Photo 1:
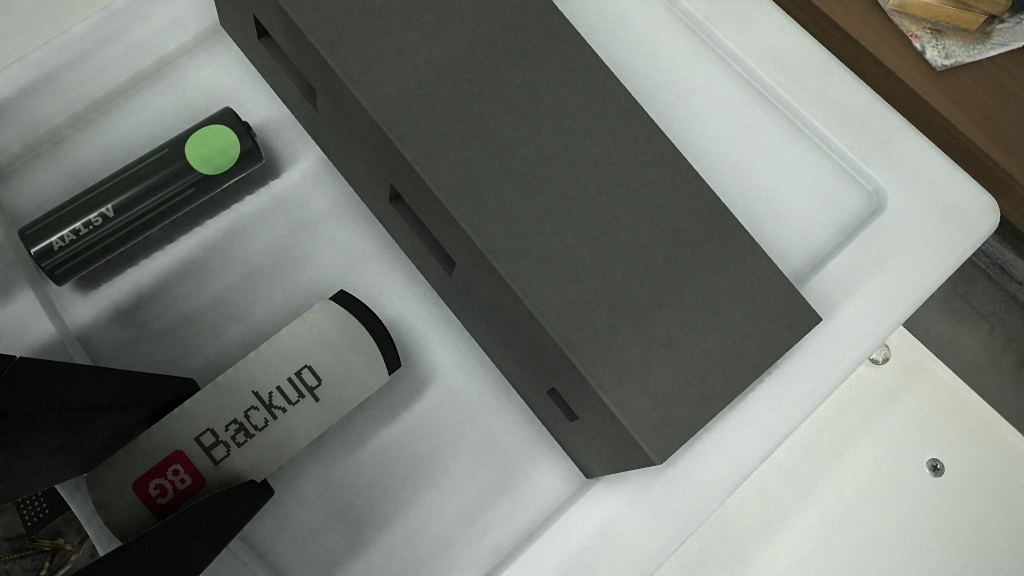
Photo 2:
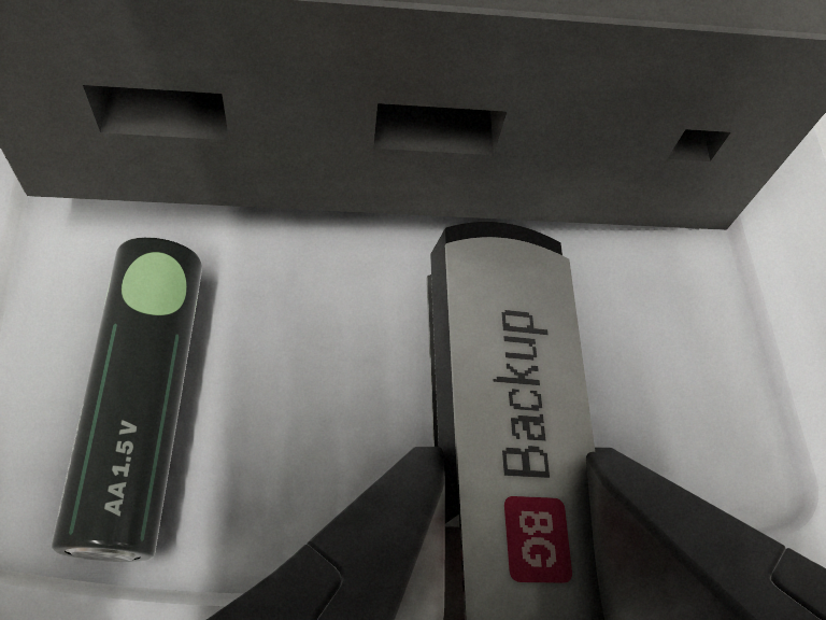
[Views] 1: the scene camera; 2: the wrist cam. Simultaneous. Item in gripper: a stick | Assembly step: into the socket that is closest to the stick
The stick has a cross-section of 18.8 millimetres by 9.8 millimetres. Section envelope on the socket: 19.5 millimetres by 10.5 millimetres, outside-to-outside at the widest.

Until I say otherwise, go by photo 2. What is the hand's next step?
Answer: Twist the stick 10° counterclockwise, as seen from its back end. Shift the stick 8 mm left and 5 mm towards the camera. Then push it straight in.

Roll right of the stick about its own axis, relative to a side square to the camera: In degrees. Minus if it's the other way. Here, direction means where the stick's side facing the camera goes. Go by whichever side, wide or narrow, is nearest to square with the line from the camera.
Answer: 24

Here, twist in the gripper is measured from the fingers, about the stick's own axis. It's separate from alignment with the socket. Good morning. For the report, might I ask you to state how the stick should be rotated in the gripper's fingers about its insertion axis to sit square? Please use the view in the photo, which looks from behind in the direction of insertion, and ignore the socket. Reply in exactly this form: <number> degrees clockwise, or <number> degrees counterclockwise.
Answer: 17 degrees counterclockwise
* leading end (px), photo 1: [378, 322]
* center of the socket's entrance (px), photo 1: [421, 231]
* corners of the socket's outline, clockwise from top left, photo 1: [390, 182], [456, 263], [450, 277], [388, 201]
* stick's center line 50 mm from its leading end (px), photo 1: [148, 498]
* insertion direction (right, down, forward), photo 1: [0.76, -0.59, 0.28]
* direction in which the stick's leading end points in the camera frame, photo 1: [0.75, -0.60, 0.29]
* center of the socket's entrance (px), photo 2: [438, 130]
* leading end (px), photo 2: [494, 236]
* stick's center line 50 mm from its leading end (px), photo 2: [524, 584]
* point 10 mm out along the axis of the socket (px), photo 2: [440, 183]
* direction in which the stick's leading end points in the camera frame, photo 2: [-0.03, -0.89, 0.46]
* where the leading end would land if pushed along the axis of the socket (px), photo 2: [487, 148]
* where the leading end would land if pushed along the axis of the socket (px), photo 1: [447, 270]
